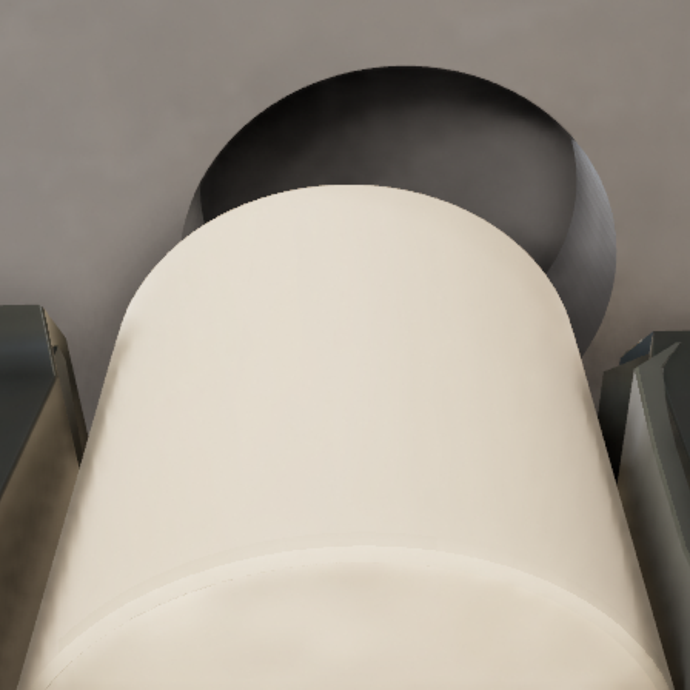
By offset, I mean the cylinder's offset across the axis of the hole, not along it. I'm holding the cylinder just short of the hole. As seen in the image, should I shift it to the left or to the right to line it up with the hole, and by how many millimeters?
To the right, 4 mm
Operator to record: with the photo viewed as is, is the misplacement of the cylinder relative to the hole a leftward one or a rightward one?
Leftward
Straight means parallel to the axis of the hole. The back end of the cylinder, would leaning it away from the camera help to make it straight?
No
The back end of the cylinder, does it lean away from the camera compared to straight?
Yes
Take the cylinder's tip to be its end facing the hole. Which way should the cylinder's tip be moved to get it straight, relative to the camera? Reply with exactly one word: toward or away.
away
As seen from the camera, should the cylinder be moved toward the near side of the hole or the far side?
near
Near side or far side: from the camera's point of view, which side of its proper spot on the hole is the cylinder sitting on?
Far side
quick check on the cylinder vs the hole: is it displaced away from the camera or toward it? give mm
away from the camera, 2 mm
